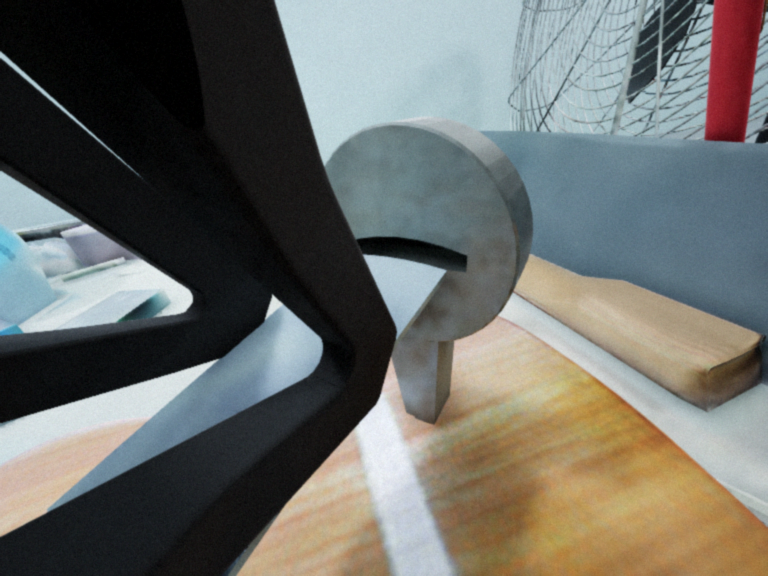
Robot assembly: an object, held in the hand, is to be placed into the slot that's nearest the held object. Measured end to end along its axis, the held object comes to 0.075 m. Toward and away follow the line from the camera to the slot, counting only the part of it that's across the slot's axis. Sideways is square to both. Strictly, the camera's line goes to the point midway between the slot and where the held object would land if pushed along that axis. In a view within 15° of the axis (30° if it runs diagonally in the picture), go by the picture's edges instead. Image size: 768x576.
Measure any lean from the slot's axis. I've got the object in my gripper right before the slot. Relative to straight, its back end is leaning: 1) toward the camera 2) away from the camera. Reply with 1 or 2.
2
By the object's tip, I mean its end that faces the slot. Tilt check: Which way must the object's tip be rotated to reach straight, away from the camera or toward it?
The tip must be rotated 6° away from the camera.
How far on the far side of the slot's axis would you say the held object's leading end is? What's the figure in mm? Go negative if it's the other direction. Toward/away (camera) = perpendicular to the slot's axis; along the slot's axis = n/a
3.9
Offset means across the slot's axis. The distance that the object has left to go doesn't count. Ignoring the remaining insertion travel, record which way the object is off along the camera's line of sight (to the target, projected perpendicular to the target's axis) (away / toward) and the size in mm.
Away, 3.9 mm
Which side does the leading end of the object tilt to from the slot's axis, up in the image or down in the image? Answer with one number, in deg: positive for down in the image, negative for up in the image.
-6
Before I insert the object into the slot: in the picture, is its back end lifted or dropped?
Dropped
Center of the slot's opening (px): [398, 250]
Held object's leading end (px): [388, 262]
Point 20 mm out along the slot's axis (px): [353, 284]
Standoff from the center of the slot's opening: 1.5 mm
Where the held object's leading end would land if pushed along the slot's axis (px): [391, 260]
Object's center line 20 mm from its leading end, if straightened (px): [343, 297]
